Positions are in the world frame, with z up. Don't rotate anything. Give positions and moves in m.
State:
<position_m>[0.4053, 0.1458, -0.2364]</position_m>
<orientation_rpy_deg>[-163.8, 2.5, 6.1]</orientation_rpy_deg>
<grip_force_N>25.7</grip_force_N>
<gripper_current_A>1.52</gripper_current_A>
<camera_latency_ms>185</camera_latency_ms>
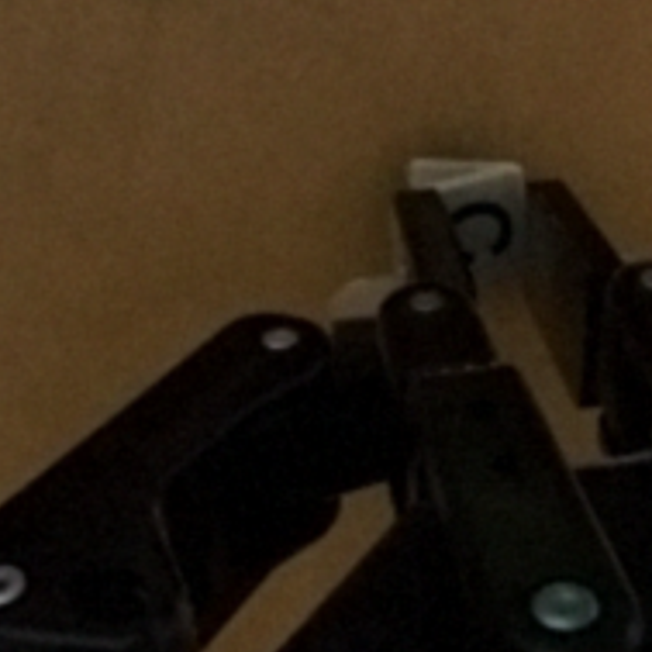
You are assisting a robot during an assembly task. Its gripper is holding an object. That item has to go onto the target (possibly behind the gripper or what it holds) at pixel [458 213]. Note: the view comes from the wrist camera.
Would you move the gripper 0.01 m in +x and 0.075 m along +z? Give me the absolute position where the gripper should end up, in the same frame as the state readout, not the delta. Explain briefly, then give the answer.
Now at [0.4053, 0.1458, -0.2364]
Move by [0.0100, 0.0000, 0.0750]
x: 0.4053 + 0.0100 = 0.4153
y: 0.1458 + 0.0000 = 0.1458
z: -0.2364 + 0.0750 = -0.1614
Answer: [0.4153, 0.1458, -0.1614]
